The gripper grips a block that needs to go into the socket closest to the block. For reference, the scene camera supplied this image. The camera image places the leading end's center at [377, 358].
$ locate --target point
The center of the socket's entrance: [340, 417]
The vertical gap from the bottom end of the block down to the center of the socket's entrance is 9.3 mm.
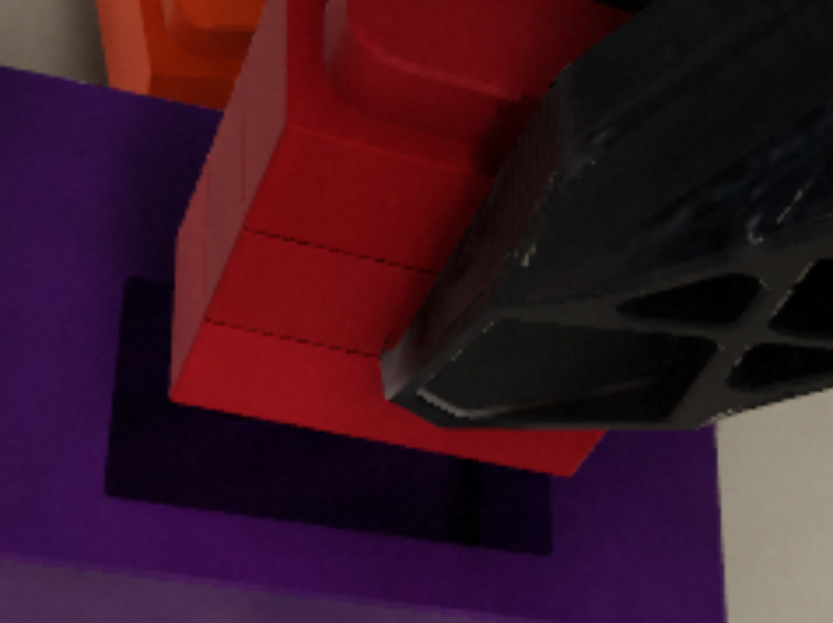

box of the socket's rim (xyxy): [102, 275, 551, 557]
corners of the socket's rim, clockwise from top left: [125, 275], [548, 348], [551, 557], [102, 496]
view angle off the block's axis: 42°
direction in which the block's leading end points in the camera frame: [-0.41, 0.48, 0.77]
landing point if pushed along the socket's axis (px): [349, 417]
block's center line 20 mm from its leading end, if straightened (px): [450, 204]

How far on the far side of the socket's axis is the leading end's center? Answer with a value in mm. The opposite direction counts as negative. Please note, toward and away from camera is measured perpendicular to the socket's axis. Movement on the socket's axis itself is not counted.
0

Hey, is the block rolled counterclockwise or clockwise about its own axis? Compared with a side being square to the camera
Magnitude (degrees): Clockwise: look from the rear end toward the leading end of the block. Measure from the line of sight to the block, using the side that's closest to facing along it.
24° counterclockwise

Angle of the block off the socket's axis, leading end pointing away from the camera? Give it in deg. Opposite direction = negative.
-8

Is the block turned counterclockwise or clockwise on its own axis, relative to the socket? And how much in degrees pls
1° counterclockwise

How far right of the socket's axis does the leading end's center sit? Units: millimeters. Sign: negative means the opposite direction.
1

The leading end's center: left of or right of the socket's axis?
right

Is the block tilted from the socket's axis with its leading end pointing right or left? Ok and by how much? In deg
3° left
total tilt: 8°
